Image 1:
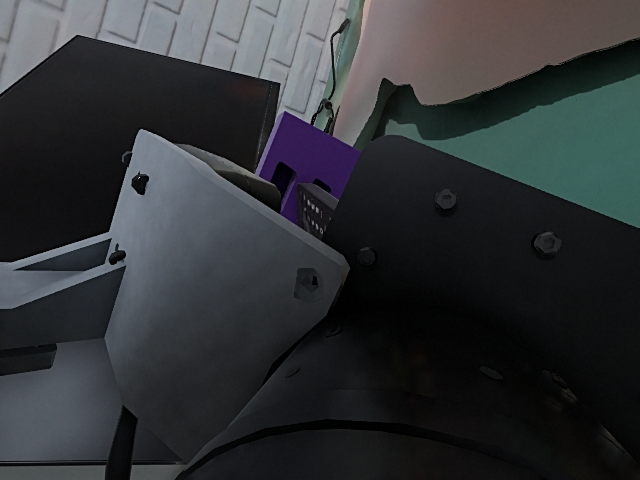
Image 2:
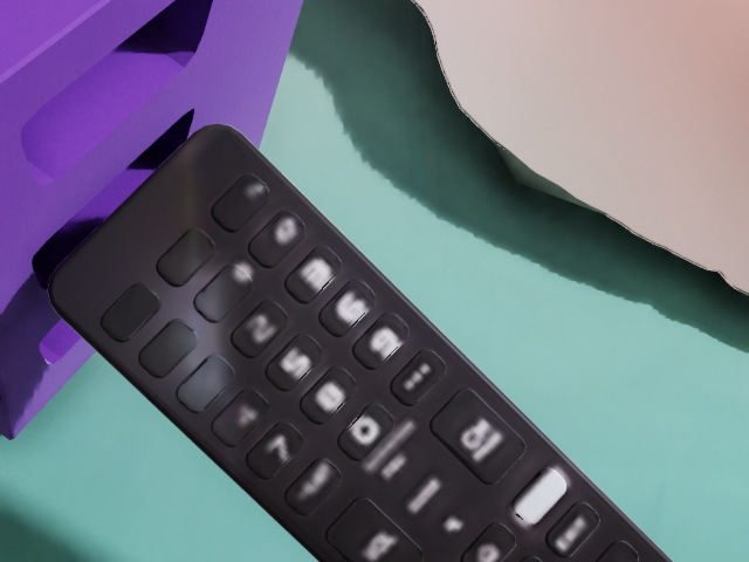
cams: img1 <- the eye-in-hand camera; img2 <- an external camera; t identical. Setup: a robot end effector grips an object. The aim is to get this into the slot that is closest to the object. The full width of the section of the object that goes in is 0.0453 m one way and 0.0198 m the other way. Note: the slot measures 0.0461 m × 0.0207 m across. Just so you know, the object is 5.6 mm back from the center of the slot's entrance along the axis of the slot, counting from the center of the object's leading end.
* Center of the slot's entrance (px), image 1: (314, 204)
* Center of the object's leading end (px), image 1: (305, 204)
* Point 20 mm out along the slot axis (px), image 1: (320, 208)
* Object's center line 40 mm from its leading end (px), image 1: (322, 220)
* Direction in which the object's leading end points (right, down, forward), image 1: [-0.40, -0.42, 0.82]
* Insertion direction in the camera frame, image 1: [-0.27, -0.29, 0.92]
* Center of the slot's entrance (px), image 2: (117, 203)
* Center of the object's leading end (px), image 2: (133, 202)
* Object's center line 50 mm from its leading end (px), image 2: (326, 390)
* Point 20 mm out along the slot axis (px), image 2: (200, 262)
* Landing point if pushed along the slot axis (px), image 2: (108, 185)
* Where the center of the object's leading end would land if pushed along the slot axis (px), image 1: (304, 203)

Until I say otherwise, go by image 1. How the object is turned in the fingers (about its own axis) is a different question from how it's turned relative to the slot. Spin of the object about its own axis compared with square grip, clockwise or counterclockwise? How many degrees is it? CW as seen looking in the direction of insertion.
Counterclockwise, 28°

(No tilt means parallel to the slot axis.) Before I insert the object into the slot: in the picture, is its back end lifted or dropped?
Dropped

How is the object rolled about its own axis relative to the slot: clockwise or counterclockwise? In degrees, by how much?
Counterclockwise, 28°

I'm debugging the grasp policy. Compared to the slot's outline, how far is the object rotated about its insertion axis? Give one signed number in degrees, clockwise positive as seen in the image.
-28°

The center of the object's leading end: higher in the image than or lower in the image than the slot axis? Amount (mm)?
Higher, 1 mm

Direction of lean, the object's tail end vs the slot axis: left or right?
Right

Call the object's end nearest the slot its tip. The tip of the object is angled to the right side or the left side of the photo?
It is angled to the left side.

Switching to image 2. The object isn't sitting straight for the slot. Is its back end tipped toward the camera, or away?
Away

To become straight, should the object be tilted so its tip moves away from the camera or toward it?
It should be tilted so its tip moves away from the camera.

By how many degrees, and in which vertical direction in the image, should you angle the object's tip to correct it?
9° down

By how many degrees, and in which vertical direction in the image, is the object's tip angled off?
9° up

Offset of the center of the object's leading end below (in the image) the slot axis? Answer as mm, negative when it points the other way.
-2
